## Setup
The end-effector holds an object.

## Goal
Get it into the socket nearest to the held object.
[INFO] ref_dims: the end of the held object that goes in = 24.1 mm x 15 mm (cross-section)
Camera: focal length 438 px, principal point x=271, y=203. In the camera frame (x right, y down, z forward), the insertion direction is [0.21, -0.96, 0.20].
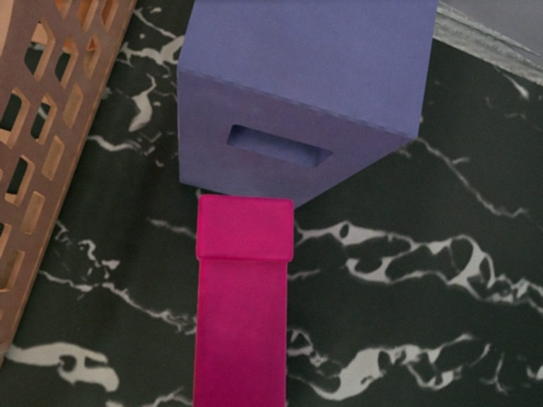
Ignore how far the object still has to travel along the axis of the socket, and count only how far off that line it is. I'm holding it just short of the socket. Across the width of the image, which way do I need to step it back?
To the right.
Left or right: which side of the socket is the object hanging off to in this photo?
left
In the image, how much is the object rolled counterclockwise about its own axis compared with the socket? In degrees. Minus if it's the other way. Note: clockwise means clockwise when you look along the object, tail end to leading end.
2
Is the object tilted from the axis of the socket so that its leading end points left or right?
left
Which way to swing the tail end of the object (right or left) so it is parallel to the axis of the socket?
left
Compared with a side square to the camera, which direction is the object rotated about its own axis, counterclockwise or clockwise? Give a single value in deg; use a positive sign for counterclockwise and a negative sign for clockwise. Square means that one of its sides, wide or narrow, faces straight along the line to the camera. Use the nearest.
-5
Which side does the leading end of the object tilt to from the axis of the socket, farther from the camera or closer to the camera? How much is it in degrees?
1° closer
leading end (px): x=244, y=200
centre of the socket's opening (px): x=277, y=147
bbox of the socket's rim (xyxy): [225, 123, 335, 168]
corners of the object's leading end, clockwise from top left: x=198, y=192, x=295, y=198, x=283, y=207, x=199, y=203
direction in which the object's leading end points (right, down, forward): [0.02, -0.98, 0.18]
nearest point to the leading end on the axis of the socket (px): x=264, y=205
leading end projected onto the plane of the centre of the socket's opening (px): x=258, y=143
